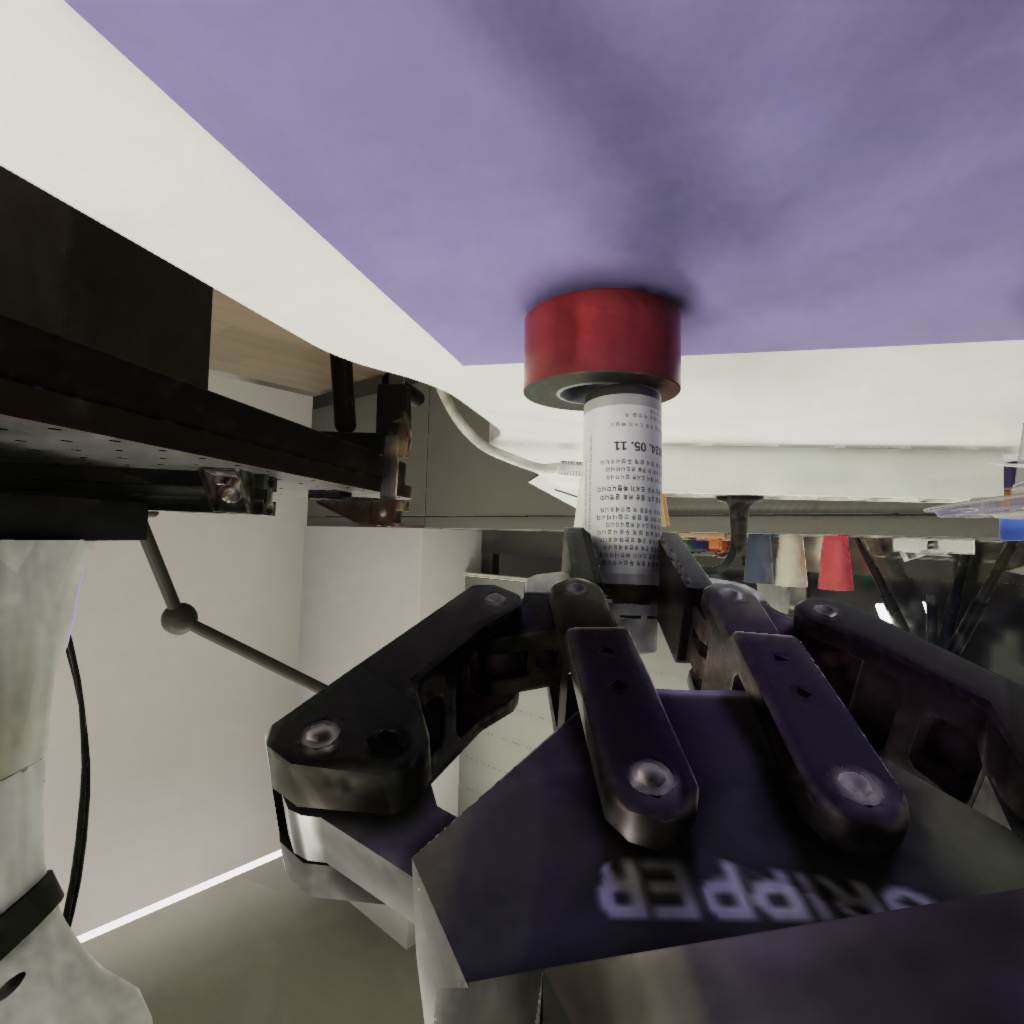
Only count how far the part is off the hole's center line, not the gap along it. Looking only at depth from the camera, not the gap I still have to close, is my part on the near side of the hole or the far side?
It's on the near side.
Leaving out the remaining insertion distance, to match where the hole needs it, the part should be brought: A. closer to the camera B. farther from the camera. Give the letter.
B
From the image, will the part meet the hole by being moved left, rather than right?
Yes
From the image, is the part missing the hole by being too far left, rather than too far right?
No
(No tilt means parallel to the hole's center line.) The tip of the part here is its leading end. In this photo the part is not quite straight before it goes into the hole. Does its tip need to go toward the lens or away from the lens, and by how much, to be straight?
Toward the lens, 6°
